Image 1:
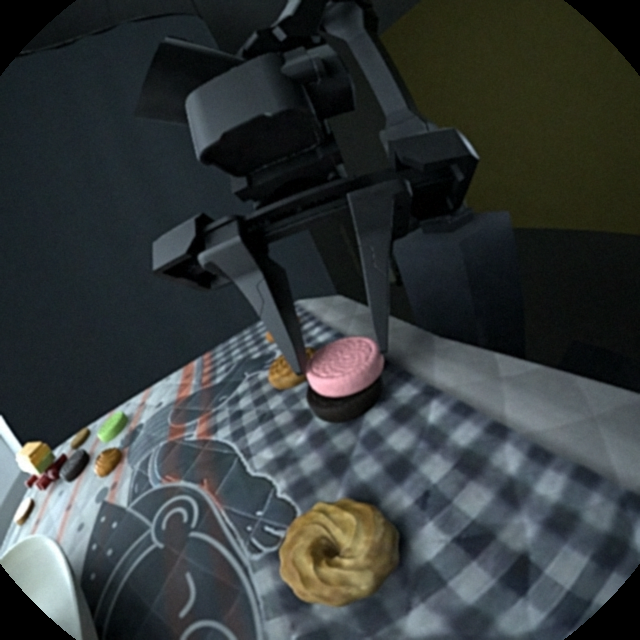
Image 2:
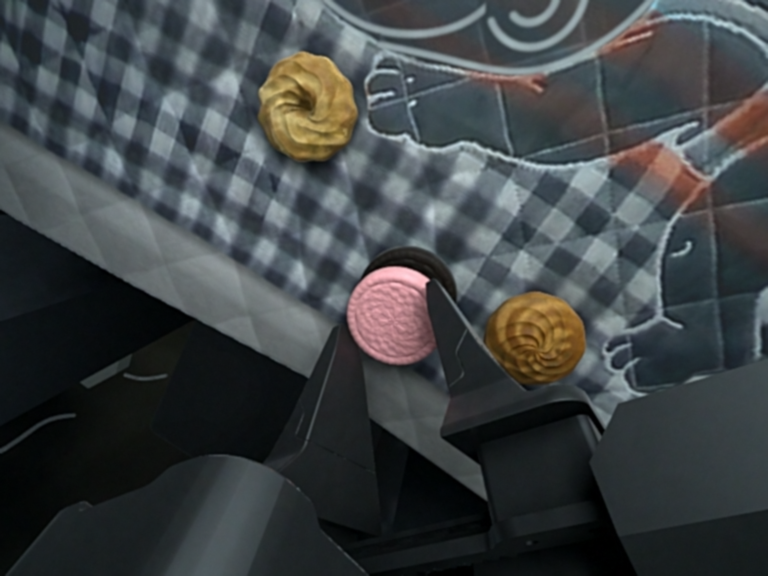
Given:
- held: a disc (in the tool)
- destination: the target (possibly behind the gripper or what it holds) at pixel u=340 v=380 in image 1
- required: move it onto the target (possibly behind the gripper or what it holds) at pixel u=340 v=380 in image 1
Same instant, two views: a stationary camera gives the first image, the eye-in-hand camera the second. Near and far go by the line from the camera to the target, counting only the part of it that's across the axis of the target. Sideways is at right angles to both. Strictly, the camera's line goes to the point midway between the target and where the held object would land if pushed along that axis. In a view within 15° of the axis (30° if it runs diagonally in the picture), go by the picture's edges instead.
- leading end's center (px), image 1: (347, 371)
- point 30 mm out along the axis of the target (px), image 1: (316, 333)
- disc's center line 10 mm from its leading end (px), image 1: (341, 356)
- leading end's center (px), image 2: (398, 312)
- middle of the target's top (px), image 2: (405, 299)
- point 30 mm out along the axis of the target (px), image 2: (392, 325)
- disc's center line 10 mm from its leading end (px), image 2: (393, 321)
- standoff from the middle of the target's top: 2.2 mm
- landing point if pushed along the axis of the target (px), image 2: (399, 310)
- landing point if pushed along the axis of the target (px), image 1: (348, 374)

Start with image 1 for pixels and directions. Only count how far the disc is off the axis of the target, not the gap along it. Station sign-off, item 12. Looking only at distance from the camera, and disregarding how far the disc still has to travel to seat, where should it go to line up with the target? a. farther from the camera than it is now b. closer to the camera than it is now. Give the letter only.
b

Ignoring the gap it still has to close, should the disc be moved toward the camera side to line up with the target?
Yes

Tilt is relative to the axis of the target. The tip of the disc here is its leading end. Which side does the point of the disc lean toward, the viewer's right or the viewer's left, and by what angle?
The viewer's left, 4.1°

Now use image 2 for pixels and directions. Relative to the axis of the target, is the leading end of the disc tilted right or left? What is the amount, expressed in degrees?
right, 1.4°

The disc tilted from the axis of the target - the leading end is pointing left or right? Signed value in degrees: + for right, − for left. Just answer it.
1.4
